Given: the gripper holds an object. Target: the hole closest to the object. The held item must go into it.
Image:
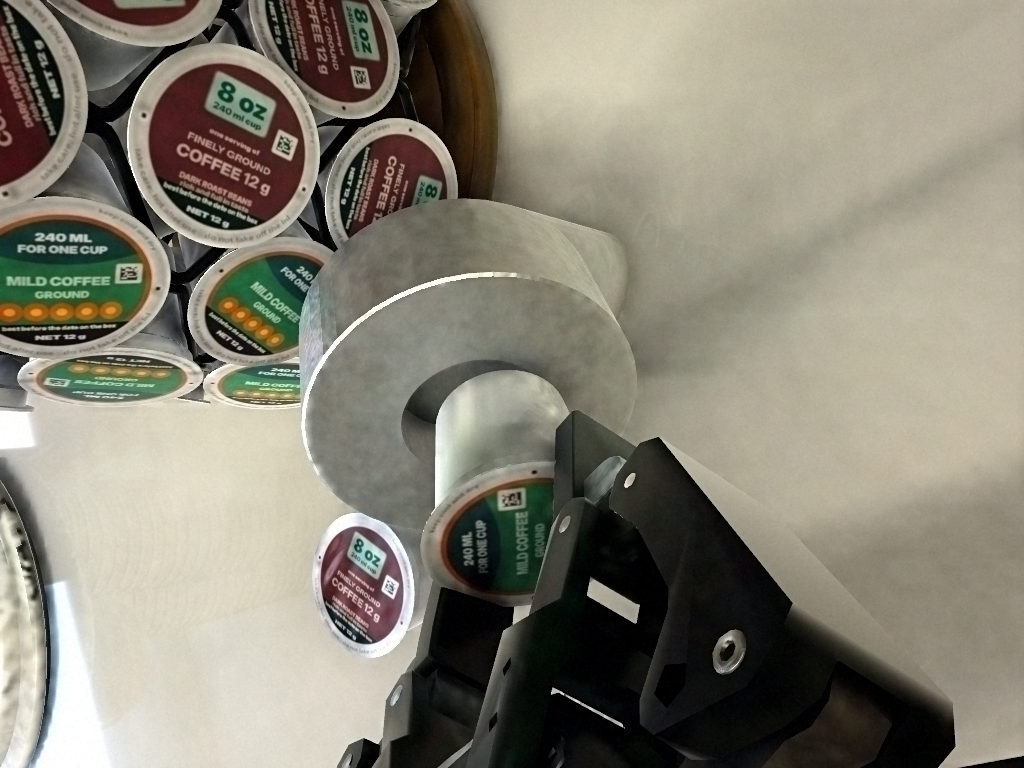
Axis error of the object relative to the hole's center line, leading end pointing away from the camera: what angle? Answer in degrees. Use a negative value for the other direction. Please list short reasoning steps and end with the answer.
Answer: Leading end at x=500, y=417
30 mm back along its center line: x=517, y=496
If it were straight, that would be at x=524, y=496
The difference has a component of 2.4 px towards the camera
At about 2.66 px/mm, that's 2.4 / 2.66 = 0.9 mm
Its tail end leans asin(0.9 / 30) = 2° that way, so its leading end points away from the camera
Answer: 2
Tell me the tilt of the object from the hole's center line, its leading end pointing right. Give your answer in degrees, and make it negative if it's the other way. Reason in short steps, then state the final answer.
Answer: Leading end at x=500, y=417
30 mm back along its center line: x=517, y=496
If it were straight, that would be at x=524, y=496
The difference has a component of 6.5 px left
At about 4.02 px/mm, that's 6.5 / 4.02 = 1.6 mm
Its tail end leans asin(1.6 / 30) = 3° that way, so its leading end points right
Answer: 3
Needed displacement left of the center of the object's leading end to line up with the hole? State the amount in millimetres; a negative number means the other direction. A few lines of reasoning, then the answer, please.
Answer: Leading end at x=500, y=417, hole at x=476, y=419
Gap along the axis ≈ 2.0 mm
Pushed straight in, it lands at x=498, y=413
Its miss has a component of 23.6 px right
Scale that way ≈ 3.59 px/mm
Offset = 23.6 / 3.59 = 6.6 mm
Answer: 6.6
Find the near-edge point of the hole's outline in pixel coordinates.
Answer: x=458, y=363
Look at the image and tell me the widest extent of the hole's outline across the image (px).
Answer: 150 px
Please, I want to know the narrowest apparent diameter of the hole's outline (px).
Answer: 109 px
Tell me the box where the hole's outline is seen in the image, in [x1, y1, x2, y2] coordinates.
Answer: [401, 359, 548, 472]
